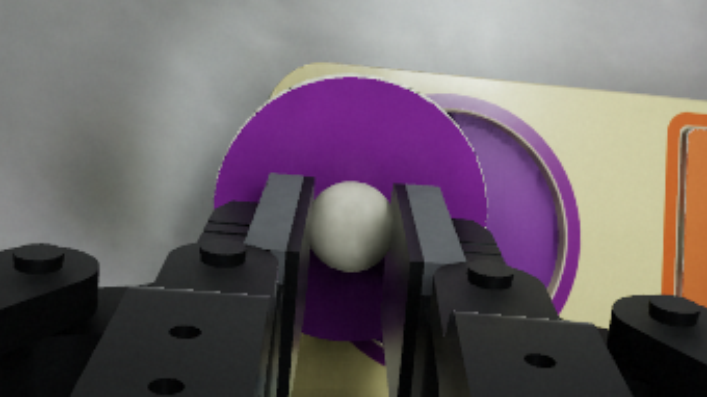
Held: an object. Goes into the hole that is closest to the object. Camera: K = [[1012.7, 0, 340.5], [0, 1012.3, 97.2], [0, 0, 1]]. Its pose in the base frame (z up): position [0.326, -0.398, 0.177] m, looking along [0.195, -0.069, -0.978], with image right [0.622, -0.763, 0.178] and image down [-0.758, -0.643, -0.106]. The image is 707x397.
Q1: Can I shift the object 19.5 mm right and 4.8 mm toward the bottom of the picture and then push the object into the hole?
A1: No. Tilt the object's tail end 10° right and 16° toward the top of the picture, pivoting on its leading end. Then make that move, and guide it straight in.
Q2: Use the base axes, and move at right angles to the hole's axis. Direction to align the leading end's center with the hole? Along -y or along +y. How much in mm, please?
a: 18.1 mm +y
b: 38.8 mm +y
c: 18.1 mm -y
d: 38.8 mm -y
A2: c
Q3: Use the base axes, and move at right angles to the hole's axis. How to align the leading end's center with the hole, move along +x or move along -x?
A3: +x
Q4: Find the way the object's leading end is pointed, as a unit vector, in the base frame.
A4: [0.31, 0.04, -0.95]
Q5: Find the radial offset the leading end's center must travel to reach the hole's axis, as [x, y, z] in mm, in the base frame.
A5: [8.6, -18.1, 0.0]
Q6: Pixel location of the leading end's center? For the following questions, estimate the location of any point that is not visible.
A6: (350, 206)
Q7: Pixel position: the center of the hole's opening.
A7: (446, 234)
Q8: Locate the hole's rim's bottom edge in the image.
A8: (448, 363)
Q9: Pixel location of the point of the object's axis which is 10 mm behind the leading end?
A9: (350, 224)
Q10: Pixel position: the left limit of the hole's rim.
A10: (322, 235)
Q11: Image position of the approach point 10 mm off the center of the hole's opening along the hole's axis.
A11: (463, 236)
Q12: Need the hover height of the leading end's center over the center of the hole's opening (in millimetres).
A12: 13.0
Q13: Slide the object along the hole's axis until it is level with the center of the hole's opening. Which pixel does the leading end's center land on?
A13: (335, 206)
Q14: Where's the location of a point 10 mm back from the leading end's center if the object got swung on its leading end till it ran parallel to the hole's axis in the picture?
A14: (362, 206)
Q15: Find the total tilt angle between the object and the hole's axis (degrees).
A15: 18
